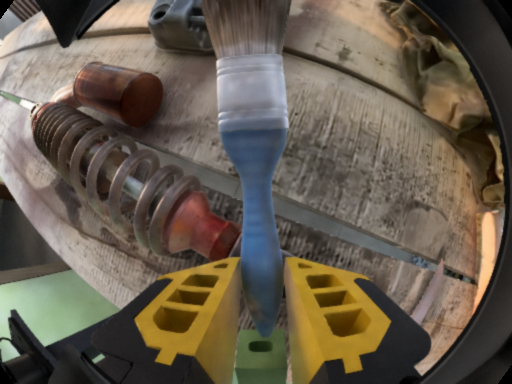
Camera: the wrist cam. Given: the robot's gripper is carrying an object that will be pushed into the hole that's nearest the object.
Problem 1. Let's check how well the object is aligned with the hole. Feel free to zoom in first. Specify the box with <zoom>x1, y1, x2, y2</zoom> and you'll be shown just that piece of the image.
<zoom>230, 280, 330, 380</zoom>
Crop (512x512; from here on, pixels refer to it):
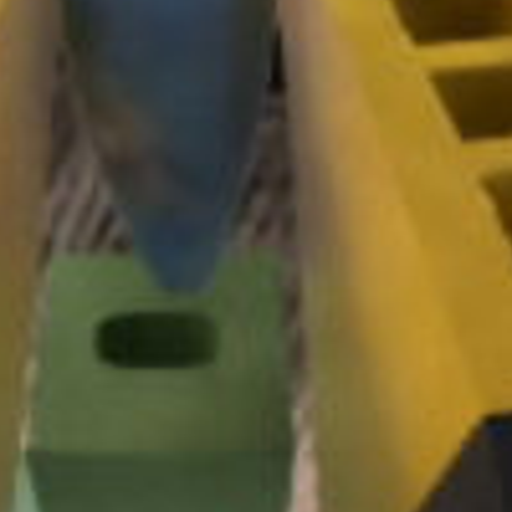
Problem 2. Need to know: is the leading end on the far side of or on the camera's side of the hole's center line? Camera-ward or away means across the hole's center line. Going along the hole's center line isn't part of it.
Far side
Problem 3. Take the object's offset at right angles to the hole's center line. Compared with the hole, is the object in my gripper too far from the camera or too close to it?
It's too far from the camera.
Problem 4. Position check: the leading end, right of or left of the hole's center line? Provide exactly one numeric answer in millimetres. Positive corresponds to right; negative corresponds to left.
3
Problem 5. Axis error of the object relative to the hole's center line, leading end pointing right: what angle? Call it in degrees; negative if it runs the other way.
1
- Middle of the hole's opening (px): (157, 340)
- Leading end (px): (182, 290)
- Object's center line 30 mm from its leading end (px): (170, 73)
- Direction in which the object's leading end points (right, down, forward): [0.06, 0.99, 0.13]
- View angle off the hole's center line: 37°
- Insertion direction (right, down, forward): [0.04, 0.98, 0.20]
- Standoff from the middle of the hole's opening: 7 mm
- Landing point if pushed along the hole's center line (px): (183, 330)
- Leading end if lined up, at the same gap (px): (155, 300)
